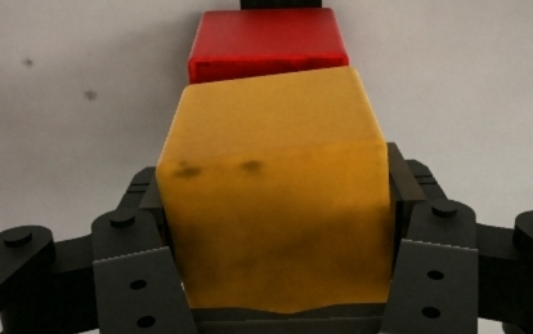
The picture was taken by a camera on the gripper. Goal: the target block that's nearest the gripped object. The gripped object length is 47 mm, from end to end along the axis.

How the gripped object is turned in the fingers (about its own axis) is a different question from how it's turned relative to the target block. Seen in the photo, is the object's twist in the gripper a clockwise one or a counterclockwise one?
It's a counterclockwise twist.
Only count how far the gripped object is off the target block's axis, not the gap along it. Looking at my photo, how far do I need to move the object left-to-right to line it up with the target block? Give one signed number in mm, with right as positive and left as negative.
-2 mm
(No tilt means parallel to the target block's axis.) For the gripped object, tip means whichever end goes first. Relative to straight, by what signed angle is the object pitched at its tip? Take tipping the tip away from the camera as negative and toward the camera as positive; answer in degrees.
-4°
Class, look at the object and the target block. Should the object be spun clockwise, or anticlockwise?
clockwise
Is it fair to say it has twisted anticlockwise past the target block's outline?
Yes
